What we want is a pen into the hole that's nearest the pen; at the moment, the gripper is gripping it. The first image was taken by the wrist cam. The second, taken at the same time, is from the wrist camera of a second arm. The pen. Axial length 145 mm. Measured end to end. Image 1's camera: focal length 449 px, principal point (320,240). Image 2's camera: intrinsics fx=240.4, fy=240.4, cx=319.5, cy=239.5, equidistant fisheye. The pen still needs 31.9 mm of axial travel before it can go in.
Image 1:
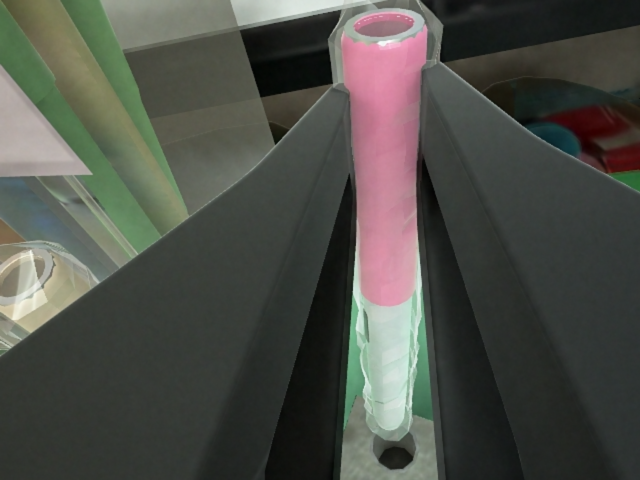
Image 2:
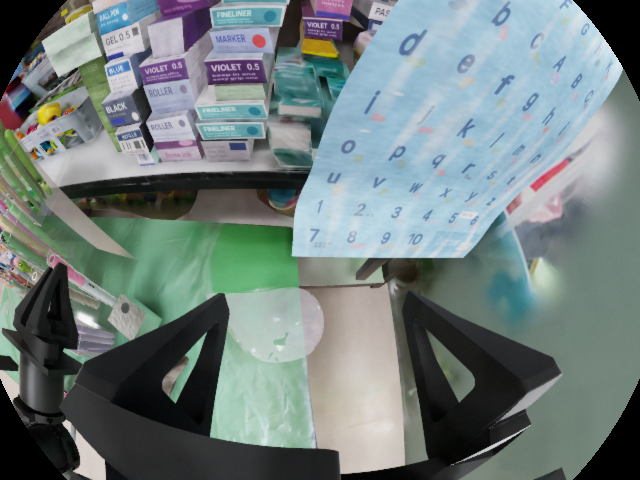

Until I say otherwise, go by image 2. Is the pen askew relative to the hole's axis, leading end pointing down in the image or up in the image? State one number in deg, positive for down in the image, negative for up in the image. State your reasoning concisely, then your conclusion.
Leading end at (113,302)
50 mm back along its center line: (94,290)
If it were straight, that would be at (92,293)
The difference has a component of 3.5 px up in the image
At about 0.76 px/mm, that's 3.5 / 0.76 = 4.6 mm
Its tail end leans asin(4.6 / 50) = 5° that way, so its leading end points down in the image
Final answer: 5

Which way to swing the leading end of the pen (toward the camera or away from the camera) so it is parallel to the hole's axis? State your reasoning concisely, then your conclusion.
If it were straight, the pen would be seen about 40° from end-on
It's seen about 38° from end-on
Its tail end leans 40 - 38 = 2° toward the camera, so its leading end points away from the camera
Final answer: Toward

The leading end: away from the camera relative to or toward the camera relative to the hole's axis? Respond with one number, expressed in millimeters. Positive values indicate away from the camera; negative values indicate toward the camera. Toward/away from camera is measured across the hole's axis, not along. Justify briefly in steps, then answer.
Image 2: leading end at (113,302), hole at (125,307)
Image 1: leading end at (389,418), hole at (393,446)
Let g be the gap along the axis, d the offset away from image 2's camera, and s the offset downward in image 2
s ≈ -1.7 mm
In image 2 it looks 19.6 mm out along the axis: 0.6 g + 0.8 d = 19.6
In image 1 it looks -0.4 mm across the axis (right is positive): -0.99 d - 0.14 s = -0.4
Solving: g = 31.8 mm, d = 0.6 mm
Final answer: 0.6
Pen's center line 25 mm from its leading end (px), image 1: (388,388)
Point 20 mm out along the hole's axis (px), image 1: (392,433)
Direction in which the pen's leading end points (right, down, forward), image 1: [0.12, 0.68, 0.72]
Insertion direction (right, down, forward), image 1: [0.16, 0.61, 0.78]
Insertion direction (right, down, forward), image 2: [-0.16, 0.43, 0.89]
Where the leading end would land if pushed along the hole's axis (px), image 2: (125,306)
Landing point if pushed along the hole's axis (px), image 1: (392,441)

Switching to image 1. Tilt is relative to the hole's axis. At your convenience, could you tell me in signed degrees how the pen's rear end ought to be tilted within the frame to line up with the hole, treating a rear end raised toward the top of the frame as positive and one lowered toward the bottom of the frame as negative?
-5°

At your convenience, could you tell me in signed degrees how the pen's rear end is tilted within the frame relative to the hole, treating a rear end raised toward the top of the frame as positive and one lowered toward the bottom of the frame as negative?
+5°
